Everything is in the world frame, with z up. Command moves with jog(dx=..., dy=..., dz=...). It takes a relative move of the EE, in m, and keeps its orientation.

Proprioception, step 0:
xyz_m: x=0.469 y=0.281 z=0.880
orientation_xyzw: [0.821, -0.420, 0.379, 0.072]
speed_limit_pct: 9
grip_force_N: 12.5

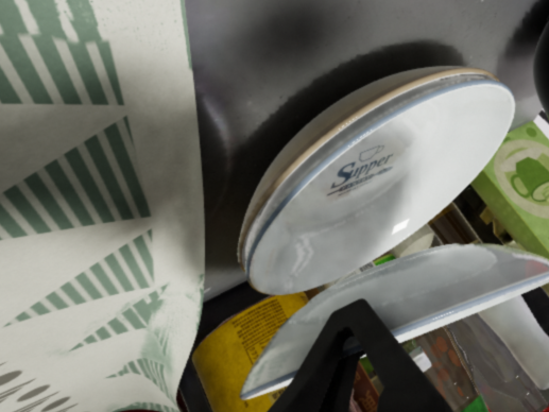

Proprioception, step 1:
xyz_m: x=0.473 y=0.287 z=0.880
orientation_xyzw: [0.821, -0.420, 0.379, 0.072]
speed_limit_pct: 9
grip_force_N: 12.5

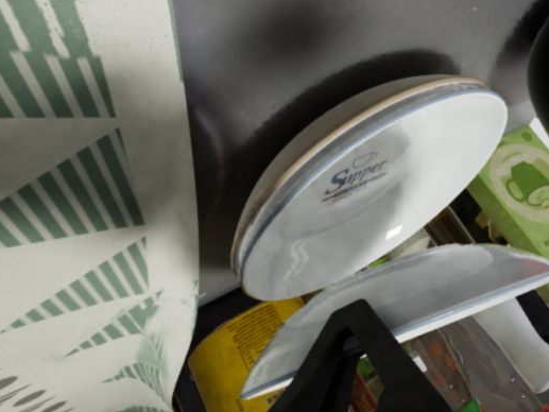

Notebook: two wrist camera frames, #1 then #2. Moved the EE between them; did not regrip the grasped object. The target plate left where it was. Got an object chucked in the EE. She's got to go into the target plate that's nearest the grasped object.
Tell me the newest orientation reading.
[0.821, -0.420, 0.379, 0.072]
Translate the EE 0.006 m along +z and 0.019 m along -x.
jog(dx=-0.019, dy=0.000, dz=0.006)
